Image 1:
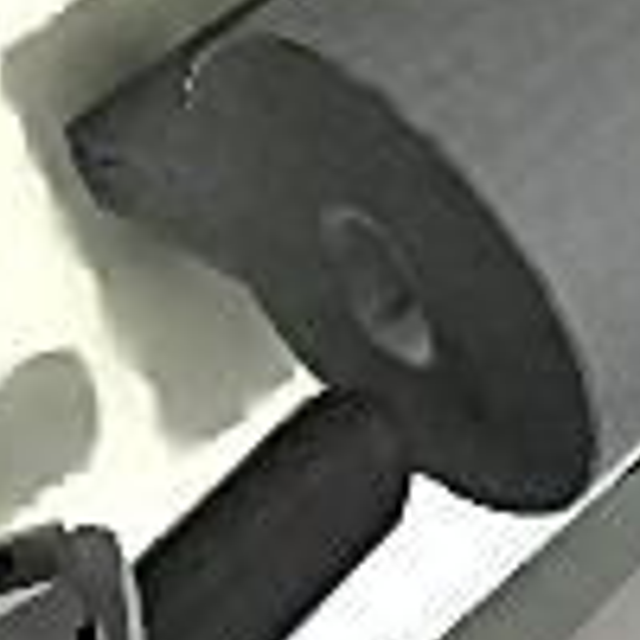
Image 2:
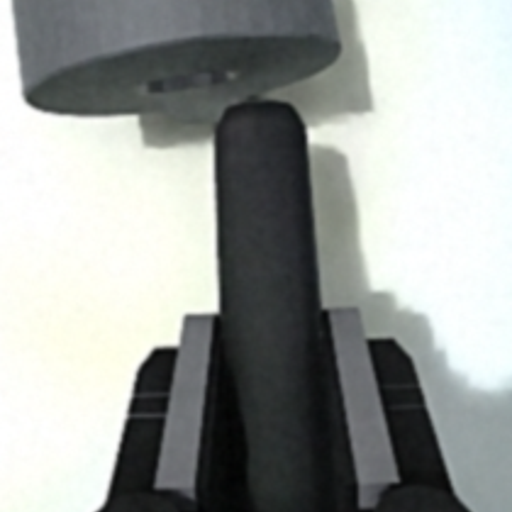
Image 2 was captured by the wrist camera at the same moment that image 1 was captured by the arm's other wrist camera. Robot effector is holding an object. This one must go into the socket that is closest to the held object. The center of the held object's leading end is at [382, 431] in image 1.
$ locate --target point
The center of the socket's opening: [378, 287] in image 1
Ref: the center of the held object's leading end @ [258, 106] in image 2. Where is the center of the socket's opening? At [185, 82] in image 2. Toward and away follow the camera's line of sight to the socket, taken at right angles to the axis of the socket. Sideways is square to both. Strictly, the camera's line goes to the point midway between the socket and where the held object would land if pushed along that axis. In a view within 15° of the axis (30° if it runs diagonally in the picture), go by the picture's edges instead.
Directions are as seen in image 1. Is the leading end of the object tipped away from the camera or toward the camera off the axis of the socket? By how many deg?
16 degrees away
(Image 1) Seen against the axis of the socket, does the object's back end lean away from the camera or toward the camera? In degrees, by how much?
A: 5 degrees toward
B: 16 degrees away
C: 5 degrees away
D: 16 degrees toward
D
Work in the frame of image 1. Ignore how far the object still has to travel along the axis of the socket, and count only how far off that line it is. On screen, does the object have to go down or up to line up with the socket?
Up
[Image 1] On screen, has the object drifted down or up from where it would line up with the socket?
Down
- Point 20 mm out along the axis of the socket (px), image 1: [234, 400]
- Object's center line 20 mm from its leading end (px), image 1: [268, 545]
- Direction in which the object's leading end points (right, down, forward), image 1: [0.60, -0.43, 0.67]
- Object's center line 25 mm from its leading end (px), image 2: [266, 238]
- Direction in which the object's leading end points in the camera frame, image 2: [-0.04, -0.91, 0.40]
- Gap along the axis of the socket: 7.4 mm
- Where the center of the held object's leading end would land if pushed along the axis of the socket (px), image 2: [251, 68]
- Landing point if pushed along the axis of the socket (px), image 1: [432, 390]
